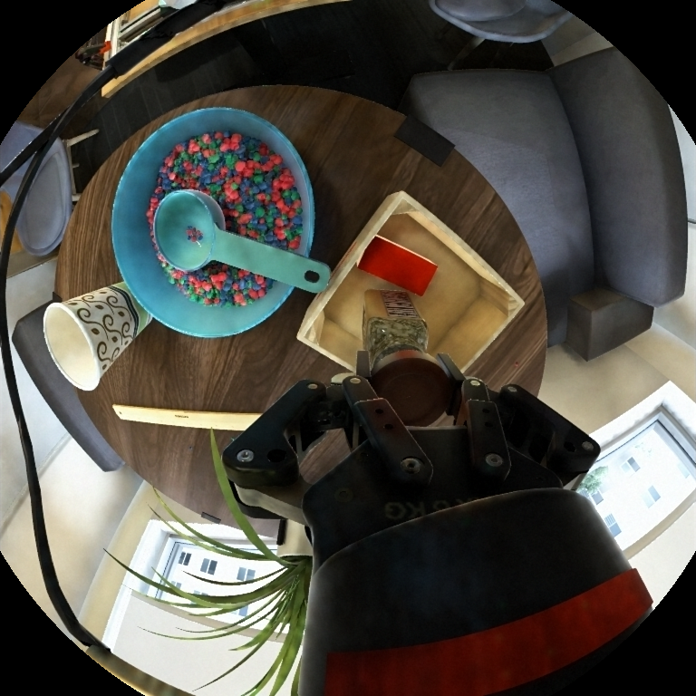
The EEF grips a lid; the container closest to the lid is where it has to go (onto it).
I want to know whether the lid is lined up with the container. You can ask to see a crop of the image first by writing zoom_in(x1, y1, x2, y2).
zoom_in(330, 310, 480, 460)
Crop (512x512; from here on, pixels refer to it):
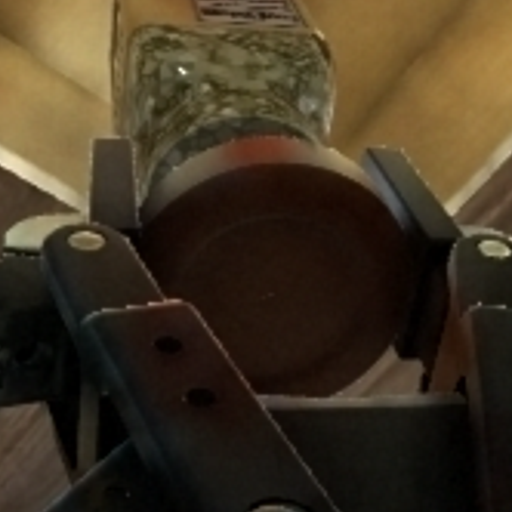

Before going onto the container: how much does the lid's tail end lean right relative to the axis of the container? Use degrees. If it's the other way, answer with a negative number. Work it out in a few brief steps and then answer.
Leading end at (261, 265)
10 mm back along its center line: (269, 298)
If it were straight, that would be at (271, 304)
The difference has a component of 0.2 px left
At about 6.63 px/mm, that's 0.2 / 6.63 = 0.0 mm
Its tail end leans asin(0.0 / 10) = 0° that way
Answer: 0

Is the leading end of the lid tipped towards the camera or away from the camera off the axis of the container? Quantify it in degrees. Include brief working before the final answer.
Leading end at (261, 265)
10 mm back along its center line: (269, 298)
If it were straight, that would be at (271, 304)
The difference has a component of 6.7 px towards the camera
At about 5.03 px/mm, that's 6.7 / 5.03 = 1.3 mm
Its tail end leans asin(1.3 / 10) = 7° that way, so its leading end points away from the camera
Answer: Away, 7°

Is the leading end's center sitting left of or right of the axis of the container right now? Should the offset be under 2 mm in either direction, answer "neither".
neither

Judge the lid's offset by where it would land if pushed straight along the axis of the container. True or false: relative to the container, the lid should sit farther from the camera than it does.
True

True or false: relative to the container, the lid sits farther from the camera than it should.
False

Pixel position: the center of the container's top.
(241, 202)

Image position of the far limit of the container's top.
(262, 280)

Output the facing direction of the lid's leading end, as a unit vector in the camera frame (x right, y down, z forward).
[0.06, -0.36, 0.93]

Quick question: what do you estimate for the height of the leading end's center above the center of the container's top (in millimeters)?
21.7 mm

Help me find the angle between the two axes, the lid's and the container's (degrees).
8°
